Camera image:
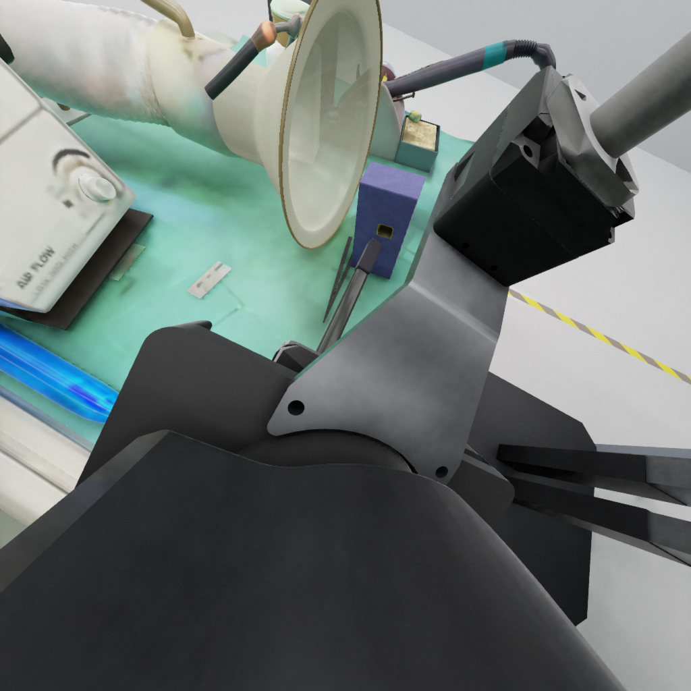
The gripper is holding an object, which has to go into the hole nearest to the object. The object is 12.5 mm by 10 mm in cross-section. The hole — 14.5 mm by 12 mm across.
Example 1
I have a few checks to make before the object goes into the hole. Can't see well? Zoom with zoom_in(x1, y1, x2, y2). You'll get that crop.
zoom_in(320, 190, 420, 290)
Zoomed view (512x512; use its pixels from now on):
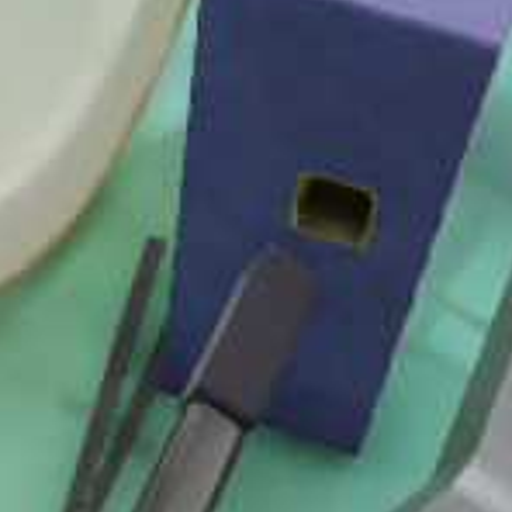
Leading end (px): [284, 273]
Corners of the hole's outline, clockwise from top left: [303, 172], [375, 194], [361, 246], [292, 224]
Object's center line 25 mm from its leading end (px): [239, 369]
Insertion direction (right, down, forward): [0.35, -0.86, 0.37]
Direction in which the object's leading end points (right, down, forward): [0.37, -0.85, 0.38]
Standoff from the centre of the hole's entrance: 24 mm
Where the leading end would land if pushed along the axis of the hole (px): [323, 186]
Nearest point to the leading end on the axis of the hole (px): [295, 296]

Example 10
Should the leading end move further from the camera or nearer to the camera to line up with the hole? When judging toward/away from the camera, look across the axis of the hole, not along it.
Further

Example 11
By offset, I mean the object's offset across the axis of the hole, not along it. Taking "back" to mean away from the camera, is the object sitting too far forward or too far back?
too far forward

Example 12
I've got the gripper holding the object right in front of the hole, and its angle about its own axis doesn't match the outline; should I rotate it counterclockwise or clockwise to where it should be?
Rotate it 23° counterclockwise.

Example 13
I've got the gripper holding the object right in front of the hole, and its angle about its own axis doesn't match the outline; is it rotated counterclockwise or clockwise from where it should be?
It's rotated 23° clockwise from where it should be.

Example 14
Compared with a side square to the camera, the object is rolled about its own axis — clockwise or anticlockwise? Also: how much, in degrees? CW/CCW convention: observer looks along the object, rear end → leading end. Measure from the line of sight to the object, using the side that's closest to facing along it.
Clockwise, 13°
